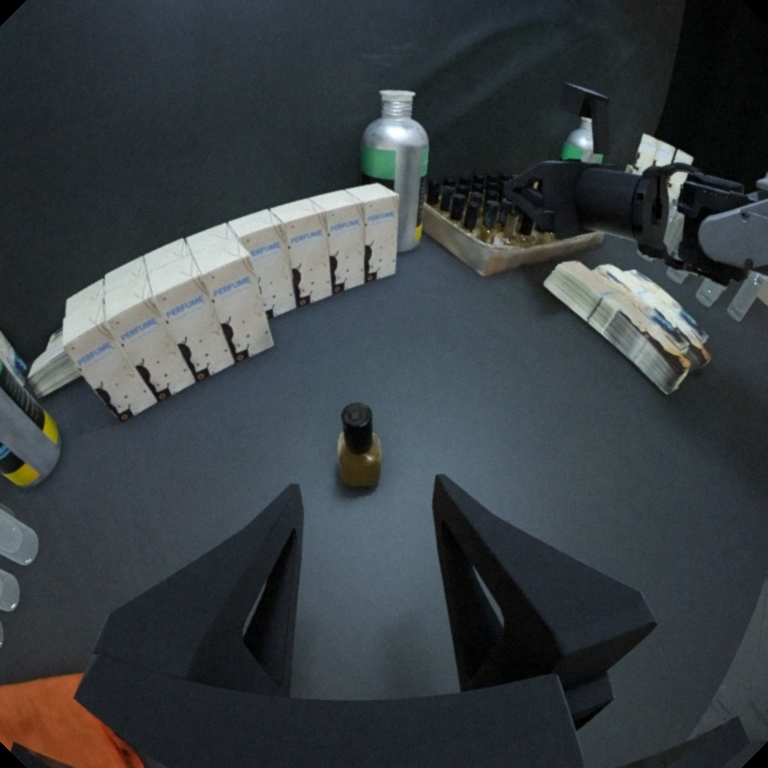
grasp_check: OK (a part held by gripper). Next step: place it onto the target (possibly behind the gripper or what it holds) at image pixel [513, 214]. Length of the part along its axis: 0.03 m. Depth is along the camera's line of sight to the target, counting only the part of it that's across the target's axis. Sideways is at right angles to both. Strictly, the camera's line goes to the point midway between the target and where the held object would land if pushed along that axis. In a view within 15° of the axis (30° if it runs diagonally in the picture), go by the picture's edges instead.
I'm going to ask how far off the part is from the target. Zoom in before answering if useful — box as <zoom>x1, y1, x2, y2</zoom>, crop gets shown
<zoom>470, 150, 570, 250</zoom>
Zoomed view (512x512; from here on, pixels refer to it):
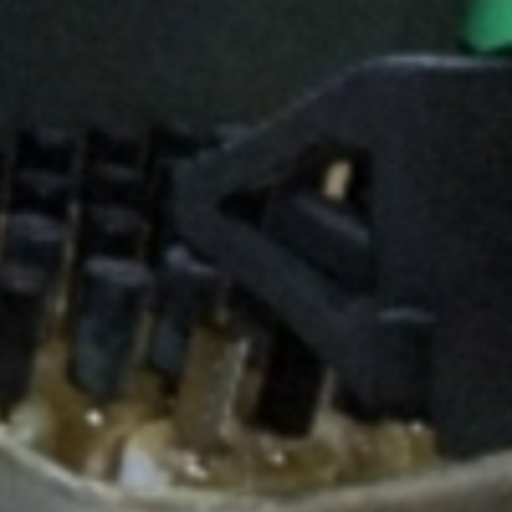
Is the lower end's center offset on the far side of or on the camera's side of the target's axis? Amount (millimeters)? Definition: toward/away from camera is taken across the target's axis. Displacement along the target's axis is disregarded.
Hard to tell from this view: somewhere between 5 mm to the camera's side and 8 mm to the far side. A closer look or another angle would help.
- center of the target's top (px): [221, 331]
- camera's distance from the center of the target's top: 41.8 cm
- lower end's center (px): [220, 259]
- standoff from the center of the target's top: 15 mm
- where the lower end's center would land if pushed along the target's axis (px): [206, 322]
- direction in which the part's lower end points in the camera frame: [-0.01, 0.60, 0.80]
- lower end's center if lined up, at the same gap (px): [236, 267]
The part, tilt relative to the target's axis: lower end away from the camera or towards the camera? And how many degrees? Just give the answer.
2 deg away
